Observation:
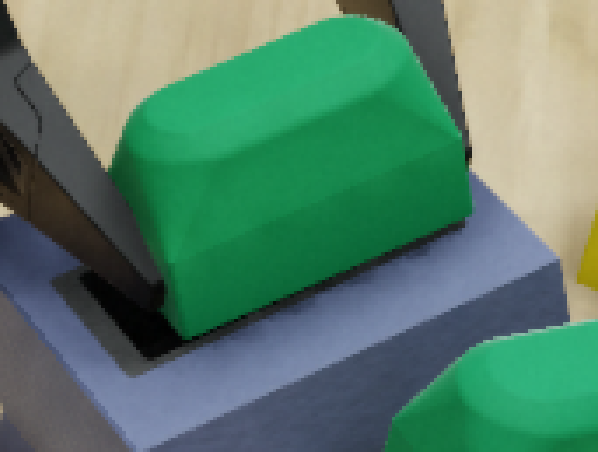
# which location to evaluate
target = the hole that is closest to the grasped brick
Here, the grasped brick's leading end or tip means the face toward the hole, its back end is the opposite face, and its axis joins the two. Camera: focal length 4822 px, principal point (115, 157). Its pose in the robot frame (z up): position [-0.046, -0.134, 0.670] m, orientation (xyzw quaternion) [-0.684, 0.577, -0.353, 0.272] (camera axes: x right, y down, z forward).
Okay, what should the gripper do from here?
Shift the grasped brick 7.9 mm left and 2.1 mm away from the camera. Then guide it straight in.
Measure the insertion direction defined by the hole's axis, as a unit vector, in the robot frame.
[0.02, -0.34, -0.94]
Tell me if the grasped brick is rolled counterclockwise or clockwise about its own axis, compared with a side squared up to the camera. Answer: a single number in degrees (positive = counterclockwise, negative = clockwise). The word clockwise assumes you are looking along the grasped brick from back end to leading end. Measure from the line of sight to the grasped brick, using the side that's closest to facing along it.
20
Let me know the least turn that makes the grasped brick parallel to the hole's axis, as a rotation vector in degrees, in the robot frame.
[0, -1, 0]
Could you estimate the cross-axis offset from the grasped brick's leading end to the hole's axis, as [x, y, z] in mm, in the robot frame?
[0.7, 7.7, -2.8]
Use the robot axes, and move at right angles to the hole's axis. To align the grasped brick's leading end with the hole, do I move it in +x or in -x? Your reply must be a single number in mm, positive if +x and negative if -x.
0.7
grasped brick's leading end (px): (295, 237)
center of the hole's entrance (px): (257, 252)
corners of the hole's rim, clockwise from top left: (76, 276), (362, 147), (440, 228), (147, 362)
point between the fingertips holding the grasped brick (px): (320, 232)
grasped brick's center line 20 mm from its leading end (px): (279, 155)
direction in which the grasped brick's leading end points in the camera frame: [0.18, 0.80, 0.58]
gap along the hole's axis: 3.6 mm
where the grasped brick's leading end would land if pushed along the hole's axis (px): (298, 251)
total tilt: 1°
